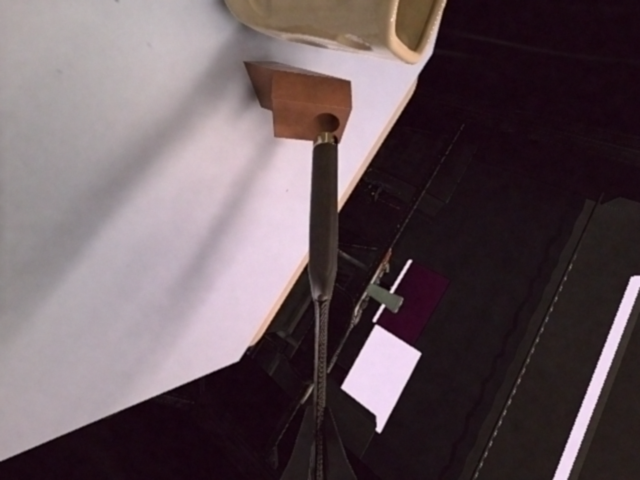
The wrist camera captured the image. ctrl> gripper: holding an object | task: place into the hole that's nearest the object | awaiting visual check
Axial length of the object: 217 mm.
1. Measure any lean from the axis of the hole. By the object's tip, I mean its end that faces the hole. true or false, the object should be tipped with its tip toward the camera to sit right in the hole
false
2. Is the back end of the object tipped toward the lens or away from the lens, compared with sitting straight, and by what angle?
Away from the lens, 2°
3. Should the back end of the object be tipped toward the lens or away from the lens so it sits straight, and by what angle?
Toward the lens, 2°
